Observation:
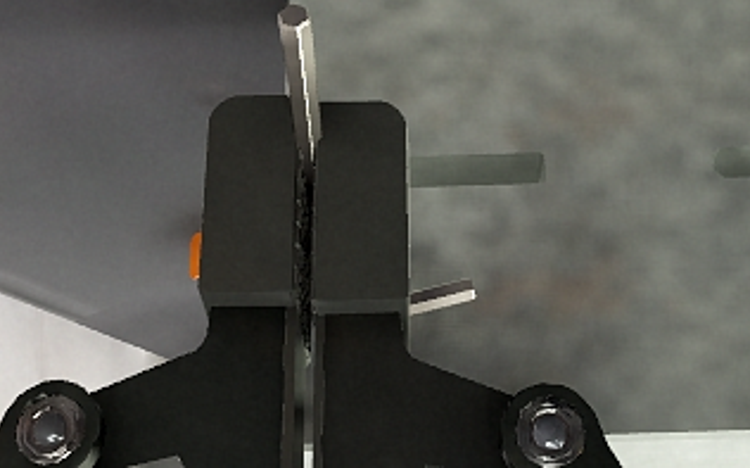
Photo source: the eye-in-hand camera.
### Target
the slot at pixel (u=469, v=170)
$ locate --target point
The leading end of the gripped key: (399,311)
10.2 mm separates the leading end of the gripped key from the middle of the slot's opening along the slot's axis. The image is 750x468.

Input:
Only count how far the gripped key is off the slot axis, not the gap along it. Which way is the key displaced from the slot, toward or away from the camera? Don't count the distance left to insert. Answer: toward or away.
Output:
toward
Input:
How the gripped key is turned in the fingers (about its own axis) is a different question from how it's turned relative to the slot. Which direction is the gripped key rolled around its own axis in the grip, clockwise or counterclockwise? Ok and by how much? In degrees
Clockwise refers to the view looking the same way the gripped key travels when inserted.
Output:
counterclockwise, 14°
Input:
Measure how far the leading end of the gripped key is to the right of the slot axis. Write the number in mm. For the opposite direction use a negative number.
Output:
-7.8
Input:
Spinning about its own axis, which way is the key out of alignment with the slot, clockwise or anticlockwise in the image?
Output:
It's out anticlockwise.
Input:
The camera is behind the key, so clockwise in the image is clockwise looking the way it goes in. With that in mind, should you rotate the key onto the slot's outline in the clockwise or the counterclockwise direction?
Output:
Rotate it in the clockwise direction.
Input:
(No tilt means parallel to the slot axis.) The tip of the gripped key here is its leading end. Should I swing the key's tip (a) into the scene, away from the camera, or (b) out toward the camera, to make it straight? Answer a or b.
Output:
a
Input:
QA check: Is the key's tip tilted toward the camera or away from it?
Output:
The tip is tilted 5° toward the camera.
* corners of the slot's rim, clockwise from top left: (393,157), (543,152), (546,183), (394,188)
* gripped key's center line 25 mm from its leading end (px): (397,195)
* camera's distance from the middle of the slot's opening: 16.8 cm
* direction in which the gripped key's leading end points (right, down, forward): [0.01, 0.62, 0.79]
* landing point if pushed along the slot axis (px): (401,342)
